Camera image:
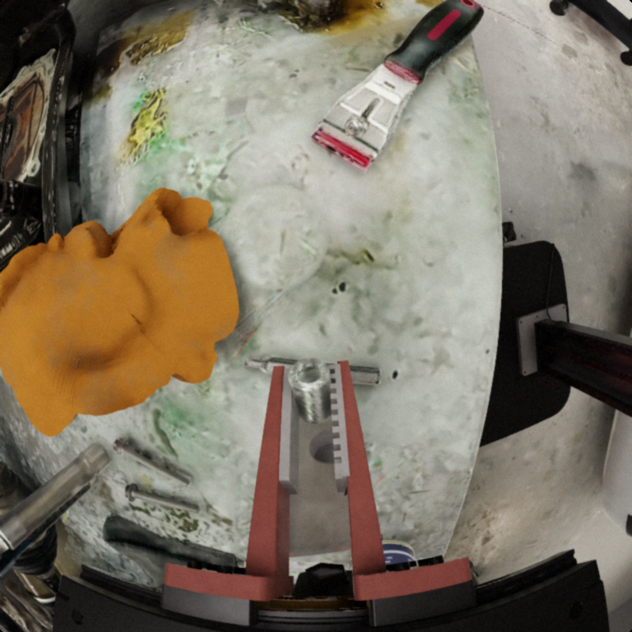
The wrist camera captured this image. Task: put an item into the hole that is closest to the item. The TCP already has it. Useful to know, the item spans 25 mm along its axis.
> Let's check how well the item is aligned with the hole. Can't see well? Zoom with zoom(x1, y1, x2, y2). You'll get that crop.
zoom(230, 350, 380, 500)
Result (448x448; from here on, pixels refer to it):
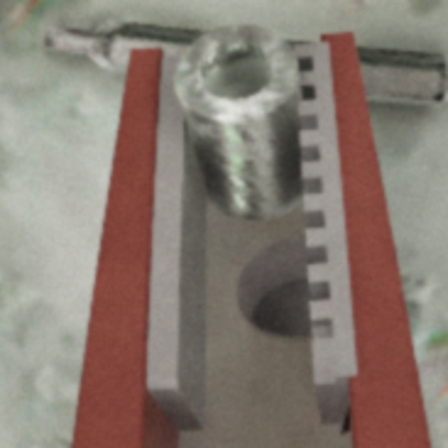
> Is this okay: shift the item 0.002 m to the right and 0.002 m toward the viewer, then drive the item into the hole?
No. Swing the item's back end 4.7° away from the viewer, pivoting on its leading end. Then make that move, and slide it straight in.
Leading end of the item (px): (258, 180)
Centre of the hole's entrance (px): (295, 289)
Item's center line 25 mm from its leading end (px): (235, 71)
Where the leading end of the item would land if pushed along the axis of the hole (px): (280, 280)
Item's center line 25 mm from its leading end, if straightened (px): (231, 57)
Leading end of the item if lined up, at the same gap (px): (275, 189)
